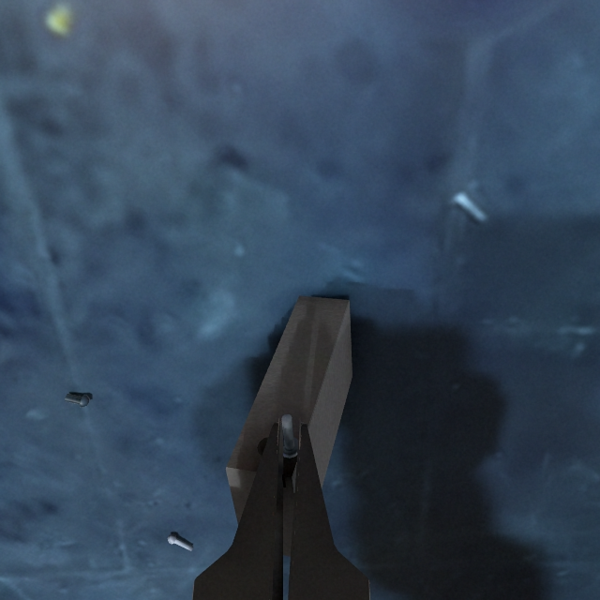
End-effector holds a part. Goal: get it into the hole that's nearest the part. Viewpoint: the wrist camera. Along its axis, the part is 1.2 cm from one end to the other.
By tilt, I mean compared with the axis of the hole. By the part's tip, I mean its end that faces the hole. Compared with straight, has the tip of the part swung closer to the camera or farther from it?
farther
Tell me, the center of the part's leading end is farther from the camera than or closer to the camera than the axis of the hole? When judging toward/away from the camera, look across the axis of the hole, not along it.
closer
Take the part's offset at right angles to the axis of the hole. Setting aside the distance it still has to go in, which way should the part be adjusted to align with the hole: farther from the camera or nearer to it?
Farther
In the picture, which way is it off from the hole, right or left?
right
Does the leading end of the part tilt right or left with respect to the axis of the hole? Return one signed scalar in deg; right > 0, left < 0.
0
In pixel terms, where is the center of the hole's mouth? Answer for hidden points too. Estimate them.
(270, 447)
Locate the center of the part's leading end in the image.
(290, 452)
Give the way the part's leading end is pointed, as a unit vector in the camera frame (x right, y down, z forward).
[0.06, 0.75, 0.66]
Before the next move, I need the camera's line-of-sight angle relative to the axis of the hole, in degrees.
41°
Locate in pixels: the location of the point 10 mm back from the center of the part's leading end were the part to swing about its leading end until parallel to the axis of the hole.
(286, 419)
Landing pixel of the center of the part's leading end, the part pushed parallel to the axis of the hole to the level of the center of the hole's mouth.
(290, 454)
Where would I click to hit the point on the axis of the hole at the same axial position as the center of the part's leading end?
(270, 444)
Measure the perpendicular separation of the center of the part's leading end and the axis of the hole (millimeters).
5.0 mm
